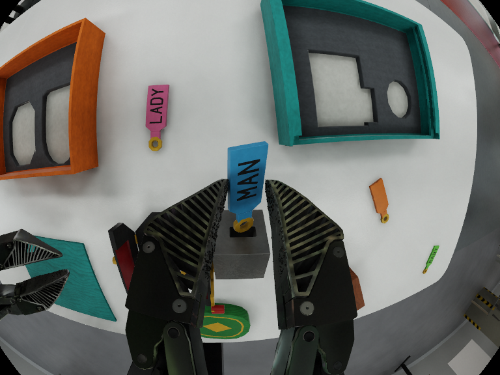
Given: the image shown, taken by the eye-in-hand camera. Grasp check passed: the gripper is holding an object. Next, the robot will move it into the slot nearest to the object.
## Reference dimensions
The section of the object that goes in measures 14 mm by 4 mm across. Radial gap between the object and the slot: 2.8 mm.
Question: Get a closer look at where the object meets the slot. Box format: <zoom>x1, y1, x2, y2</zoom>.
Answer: <zoom>190, 160, 290, 260</zoom>
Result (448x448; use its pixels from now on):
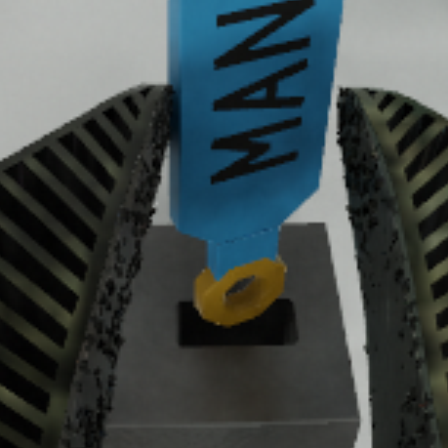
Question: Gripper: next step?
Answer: Roll the object 22 degrees clockwise, as seen from its tail end. Then slide it straight in.
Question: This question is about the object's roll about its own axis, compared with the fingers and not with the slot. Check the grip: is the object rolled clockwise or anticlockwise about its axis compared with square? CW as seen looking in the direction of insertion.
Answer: anticlockwise
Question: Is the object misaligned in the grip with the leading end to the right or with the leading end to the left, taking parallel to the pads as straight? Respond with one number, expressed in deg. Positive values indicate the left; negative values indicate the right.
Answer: 0
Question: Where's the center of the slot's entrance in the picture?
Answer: (236, 322)
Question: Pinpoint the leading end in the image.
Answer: (238, 314)
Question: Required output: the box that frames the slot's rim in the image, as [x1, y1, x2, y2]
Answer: [174, 298, 299, 347]
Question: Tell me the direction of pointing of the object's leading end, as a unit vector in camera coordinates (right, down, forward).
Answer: [-0.06, 0.78, 0.63]
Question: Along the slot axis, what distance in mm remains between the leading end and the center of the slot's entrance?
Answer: 2 mm
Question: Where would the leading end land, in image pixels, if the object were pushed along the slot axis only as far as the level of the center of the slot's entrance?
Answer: (237, 319)
